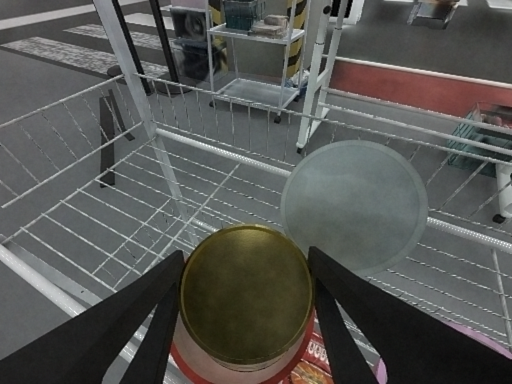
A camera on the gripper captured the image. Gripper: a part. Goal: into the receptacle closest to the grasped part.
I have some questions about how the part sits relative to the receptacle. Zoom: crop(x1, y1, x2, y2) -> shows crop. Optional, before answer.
crop(110, 84, 410, 384)
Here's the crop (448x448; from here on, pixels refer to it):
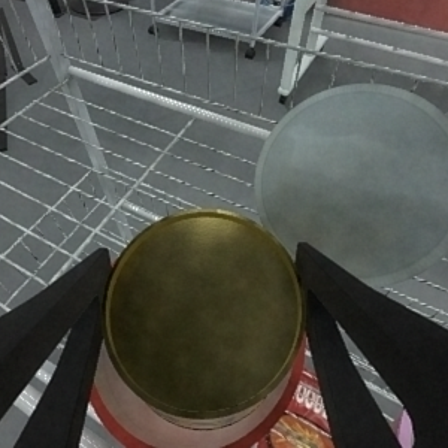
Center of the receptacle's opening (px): (194, 318)
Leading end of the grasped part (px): (205, 330)
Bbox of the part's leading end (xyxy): [125, 257, 283, 430]

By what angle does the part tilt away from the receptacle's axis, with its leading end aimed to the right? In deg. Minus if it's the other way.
-1
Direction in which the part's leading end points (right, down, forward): [-0.02, 0.67, 0.75]
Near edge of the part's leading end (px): (217, 429)

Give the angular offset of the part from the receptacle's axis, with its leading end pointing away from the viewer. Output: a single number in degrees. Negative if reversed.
1

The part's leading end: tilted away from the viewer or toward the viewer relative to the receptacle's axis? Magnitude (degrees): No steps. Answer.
Away, 1°
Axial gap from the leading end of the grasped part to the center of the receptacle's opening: 7 mm
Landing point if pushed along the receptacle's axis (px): (205, 335)

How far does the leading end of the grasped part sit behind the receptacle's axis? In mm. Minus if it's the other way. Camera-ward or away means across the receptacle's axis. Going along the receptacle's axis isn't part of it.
-8

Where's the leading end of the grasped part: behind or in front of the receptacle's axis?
In front
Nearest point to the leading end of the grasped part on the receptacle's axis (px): (193, 312)
